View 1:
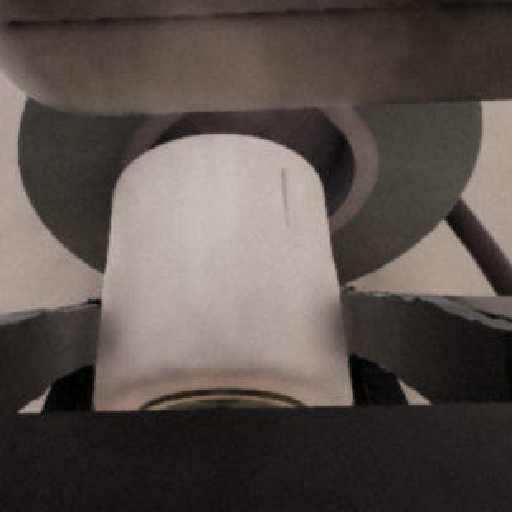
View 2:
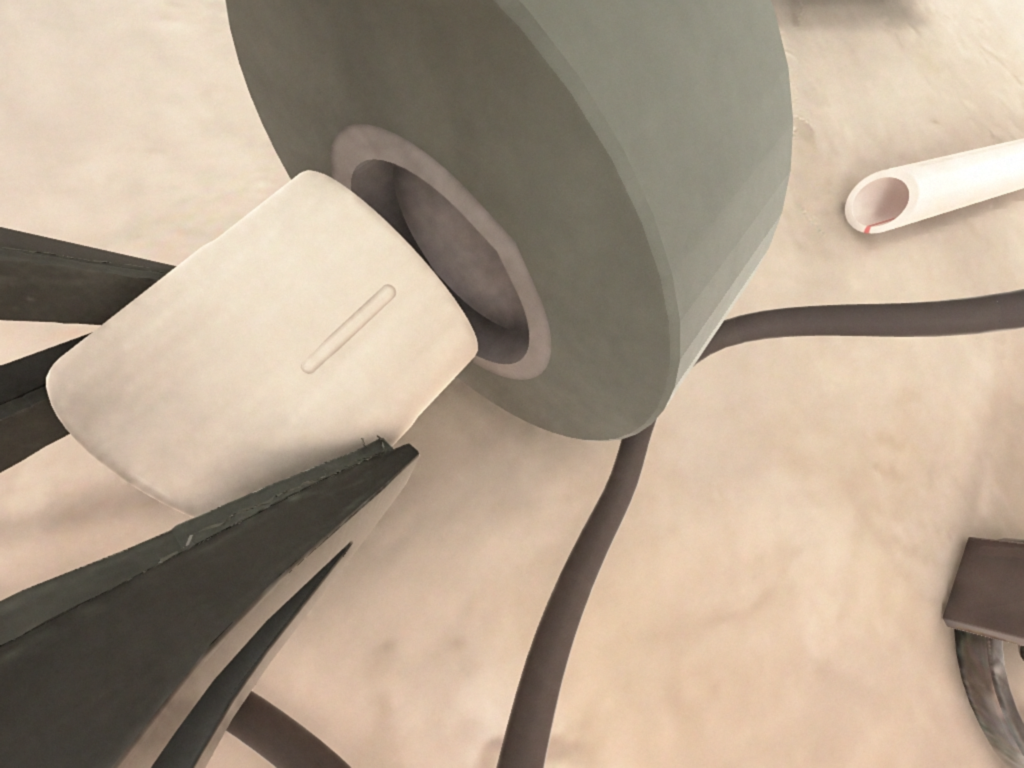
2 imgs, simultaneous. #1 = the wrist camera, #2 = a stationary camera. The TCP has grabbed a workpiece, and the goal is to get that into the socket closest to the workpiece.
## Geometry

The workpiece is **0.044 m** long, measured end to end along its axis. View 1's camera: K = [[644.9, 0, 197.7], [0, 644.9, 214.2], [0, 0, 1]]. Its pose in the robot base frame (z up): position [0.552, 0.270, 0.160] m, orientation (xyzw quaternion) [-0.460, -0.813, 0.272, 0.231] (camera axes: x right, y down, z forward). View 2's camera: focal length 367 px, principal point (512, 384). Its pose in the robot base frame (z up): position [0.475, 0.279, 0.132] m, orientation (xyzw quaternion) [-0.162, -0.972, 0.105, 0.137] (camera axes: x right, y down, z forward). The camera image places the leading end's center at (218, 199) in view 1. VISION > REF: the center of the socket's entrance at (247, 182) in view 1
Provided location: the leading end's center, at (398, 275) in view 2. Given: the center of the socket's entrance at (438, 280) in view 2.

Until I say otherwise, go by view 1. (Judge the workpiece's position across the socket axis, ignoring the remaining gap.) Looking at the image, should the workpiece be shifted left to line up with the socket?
No

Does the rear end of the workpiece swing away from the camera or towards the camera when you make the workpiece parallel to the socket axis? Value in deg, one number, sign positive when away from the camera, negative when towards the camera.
-7

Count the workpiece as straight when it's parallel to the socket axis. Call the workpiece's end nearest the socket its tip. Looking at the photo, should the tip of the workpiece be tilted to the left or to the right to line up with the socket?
To the left.

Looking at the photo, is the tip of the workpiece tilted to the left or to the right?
To the right.

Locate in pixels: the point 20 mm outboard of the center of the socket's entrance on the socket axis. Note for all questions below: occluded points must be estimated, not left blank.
(254, 260)

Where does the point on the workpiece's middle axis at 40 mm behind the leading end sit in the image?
(222, 397)

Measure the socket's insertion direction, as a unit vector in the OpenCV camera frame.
[-0.02, -0.75, 0.66]

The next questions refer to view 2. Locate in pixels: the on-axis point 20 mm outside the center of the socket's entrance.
(357, 351)

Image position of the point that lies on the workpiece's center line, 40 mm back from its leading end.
(225, 436)

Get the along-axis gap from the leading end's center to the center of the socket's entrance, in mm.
4.2 mm

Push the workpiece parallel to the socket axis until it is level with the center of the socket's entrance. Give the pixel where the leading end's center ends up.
(414, 262)

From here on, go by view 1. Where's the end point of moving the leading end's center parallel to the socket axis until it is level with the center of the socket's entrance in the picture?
(217, 183)
